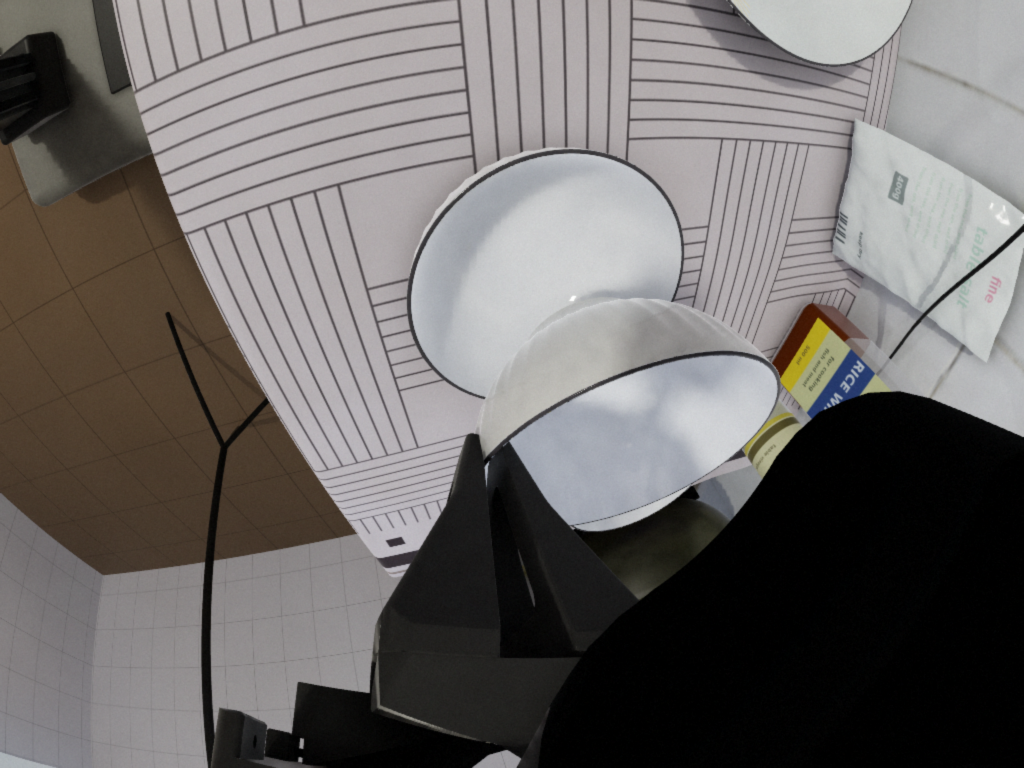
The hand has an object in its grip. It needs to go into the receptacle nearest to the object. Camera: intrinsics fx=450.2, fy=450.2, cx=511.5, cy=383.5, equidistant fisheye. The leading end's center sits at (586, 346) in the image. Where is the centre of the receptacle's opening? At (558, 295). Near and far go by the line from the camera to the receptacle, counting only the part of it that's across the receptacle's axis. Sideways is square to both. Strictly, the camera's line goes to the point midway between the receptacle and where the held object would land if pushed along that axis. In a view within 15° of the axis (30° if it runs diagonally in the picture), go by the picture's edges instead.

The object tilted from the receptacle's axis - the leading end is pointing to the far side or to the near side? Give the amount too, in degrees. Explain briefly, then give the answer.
If it were straight, the object would be seen about 46° from end-on
It's seen about 53° from end-on
Its rear end leans 53 - 46 = 7° to the far side, so its leading end points to the near side
Answer: near side, 7°

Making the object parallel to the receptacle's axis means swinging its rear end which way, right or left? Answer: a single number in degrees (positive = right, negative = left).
7

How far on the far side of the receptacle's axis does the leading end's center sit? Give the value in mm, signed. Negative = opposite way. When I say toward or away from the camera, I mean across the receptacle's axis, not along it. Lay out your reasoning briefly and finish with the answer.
Leading end at (586, 346), receptacle at (558, 295)
Gap along the axis ≈ 7.7 mm
Pushed straight in, it lands at (579, 335)
Its miss has a component of 44.1 px to the far side
Scale that way ≈ 1.83 px/mm
Offset = 44.1 / 1.83 = 24.1 mm
Answer: 24.1
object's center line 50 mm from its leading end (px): (629, 450)
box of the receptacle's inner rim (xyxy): [410, 154, 681, 400]
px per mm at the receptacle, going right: 2.6
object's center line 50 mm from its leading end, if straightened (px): (642, 435)
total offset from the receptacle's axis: 24.2 mm
